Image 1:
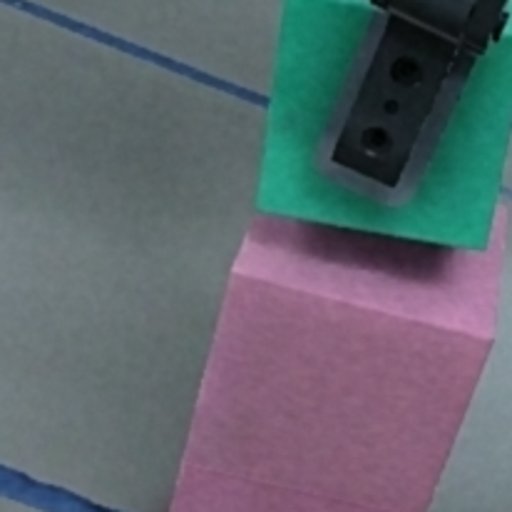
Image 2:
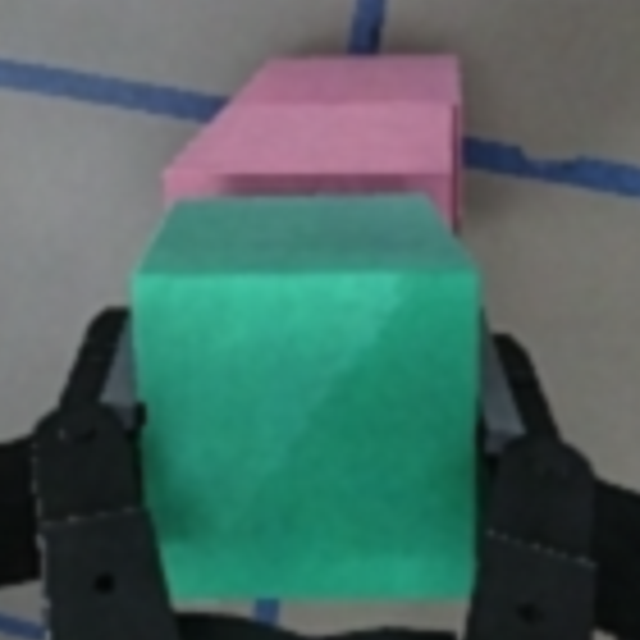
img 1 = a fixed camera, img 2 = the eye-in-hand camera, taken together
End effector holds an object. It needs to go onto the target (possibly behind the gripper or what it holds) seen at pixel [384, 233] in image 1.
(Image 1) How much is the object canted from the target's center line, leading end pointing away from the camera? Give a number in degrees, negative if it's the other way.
-9

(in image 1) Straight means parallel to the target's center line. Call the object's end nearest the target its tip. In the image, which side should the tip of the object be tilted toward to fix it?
Left

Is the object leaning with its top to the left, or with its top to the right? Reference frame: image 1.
Top to the left
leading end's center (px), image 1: [384, 192]
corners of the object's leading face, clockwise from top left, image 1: [295, 138], [493, 175], [486, 253], [254, 212]
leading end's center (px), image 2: [302, 321]
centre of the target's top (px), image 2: [308, 310]
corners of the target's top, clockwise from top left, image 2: [160, 170], [454, 173], [450, 444], [182, 427]
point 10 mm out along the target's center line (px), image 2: [301, 332]
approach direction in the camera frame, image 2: [0.19, -0.30, 0.94]
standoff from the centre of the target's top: 1.08 cm
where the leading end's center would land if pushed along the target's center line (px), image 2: [310, 297]
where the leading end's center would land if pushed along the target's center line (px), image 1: [373, 229]
